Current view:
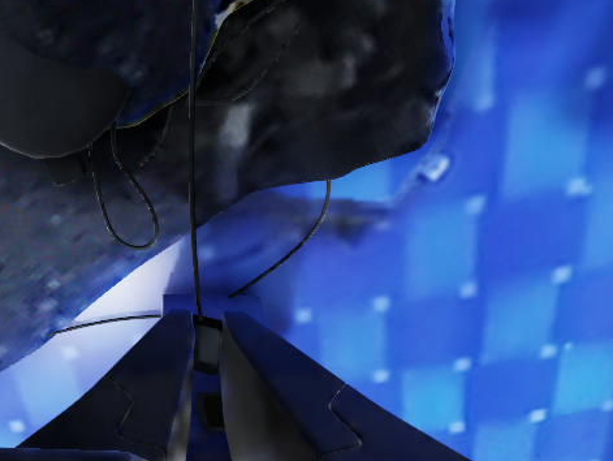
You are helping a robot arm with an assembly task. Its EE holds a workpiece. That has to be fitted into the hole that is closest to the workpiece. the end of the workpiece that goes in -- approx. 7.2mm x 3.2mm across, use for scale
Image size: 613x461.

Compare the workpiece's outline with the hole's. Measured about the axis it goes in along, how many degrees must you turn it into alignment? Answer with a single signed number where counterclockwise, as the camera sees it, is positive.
+23 degrees
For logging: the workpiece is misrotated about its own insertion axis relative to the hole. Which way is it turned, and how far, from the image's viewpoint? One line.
clockwise 23 degrees
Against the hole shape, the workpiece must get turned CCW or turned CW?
CCW
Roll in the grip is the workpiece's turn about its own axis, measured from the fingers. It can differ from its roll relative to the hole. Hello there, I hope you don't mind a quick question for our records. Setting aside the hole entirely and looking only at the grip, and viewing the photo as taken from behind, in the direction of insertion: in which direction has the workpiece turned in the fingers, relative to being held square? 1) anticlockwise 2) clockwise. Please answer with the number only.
2
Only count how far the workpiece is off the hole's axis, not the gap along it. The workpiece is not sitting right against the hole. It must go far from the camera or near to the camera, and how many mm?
Near to the camera, by 5.0 mm.
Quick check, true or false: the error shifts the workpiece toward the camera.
False
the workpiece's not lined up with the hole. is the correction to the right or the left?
to the right
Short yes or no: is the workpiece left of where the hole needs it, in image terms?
Yes
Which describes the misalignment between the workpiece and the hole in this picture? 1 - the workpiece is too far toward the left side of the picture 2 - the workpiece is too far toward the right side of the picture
1
